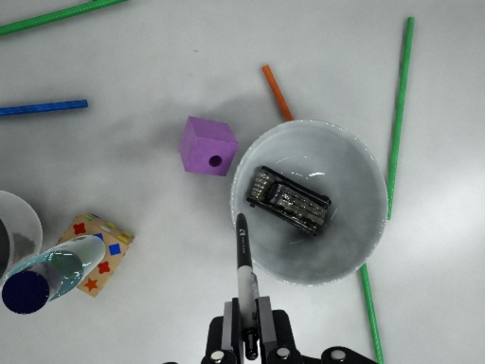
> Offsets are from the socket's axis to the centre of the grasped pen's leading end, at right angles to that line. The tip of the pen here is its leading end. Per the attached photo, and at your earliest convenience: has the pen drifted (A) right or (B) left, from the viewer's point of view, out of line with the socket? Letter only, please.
A
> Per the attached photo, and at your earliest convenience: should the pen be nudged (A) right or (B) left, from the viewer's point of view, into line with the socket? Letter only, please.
B
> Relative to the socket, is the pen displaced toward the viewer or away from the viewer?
Away from the viewer
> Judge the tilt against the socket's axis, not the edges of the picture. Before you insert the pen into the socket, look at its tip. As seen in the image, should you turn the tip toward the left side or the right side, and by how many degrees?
The left side, 9 degrees
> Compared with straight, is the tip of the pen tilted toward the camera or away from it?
The tip is tilted 22° away from the camera.
